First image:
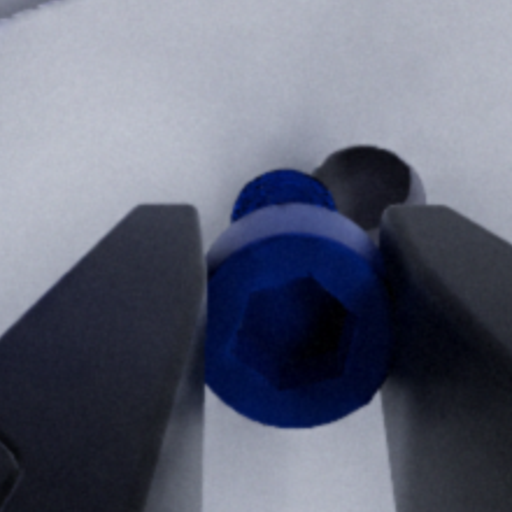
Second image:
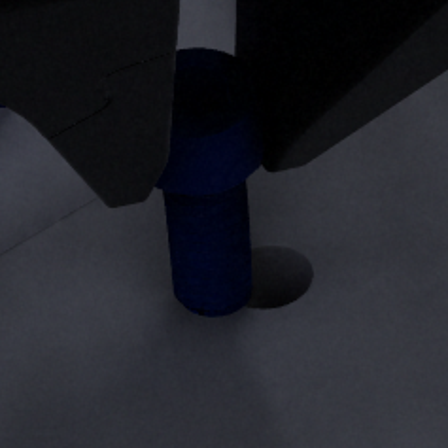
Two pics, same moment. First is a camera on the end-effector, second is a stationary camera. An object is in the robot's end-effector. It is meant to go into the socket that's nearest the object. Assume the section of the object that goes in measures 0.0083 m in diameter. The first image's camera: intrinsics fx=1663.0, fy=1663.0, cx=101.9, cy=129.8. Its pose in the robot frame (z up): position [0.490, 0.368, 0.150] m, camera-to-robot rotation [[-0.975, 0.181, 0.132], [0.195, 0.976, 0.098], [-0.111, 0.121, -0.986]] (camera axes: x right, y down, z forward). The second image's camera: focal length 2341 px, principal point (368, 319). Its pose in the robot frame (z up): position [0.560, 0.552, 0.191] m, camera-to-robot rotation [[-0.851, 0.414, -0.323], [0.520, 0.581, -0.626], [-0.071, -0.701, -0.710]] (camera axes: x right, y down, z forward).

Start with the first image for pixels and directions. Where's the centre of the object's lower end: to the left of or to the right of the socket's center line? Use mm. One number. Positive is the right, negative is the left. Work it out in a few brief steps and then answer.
Leading end at (284, 218), socket at (364, 204)
Gap along the axis ≈ 1.4 mm
Pushed straight in, it lands at (284, 215)
Its miss has a component of 79.7 px to the left
Scale that way ≈ 12.92 px/mm
Offset = 79.7 / 12.92 = 6.2 mm
=> -6.2
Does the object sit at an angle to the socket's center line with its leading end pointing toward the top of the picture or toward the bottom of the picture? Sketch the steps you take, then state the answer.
Leading end at (284, 218)
20 mm back along its center line: (293, 296)
If it were straight, that would be at (283, 271)
The difference has a component of 24.6 px toward the bottom of the picture
At about 14.94 px/mm, that's 24.6 / 14.94 = 1.6 mm
Its tail end leans asin(1.6 / 20) = 5° that way, so its leading end points toward the top of the picture
=> Up
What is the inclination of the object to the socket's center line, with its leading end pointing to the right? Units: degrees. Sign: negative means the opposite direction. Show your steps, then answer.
Leading end at (284, 218)
20 mm back along its center line: (293, 296)
If it were straight, that would be at (283, 271)
The difference has a component of 10.0 px to the right
At about 15.32 px/mm, that's 10.0 / 15.32 = 0.7 mm
Its tail end leans asin(0.7 / 20) = 2° that way, so its leading end points to the left
=> -2
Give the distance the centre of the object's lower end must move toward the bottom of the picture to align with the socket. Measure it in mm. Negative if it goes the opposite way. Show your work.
Leading end at (284, 218), socket at (364, 204)
Gap along the axis ≈ 1.4 mm
Pushed straight in, it lands at (284, 215)
Its miss has a component of 12.2 px toward the bottom of the picture
Scale that way ≈ 12.64 px/mm
Offset = 12.2 / 12.64 = 1.0 mm
=> -1.0
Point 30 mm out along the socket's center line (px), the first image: (386, 287)
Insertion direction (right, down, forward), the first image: [0.11, -0.12, 0.99]
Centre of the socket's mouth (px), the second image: (268, 275)
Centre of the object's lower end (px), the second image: (213, 288)
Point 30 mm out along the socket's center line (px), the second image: (236, 51)
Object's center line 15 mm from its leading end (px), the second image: (203, 188)
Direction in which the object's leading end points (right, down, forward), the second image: [0.01, 0.65, 0.76]
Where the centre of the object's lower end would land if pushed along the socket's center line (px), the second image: (214, 298)
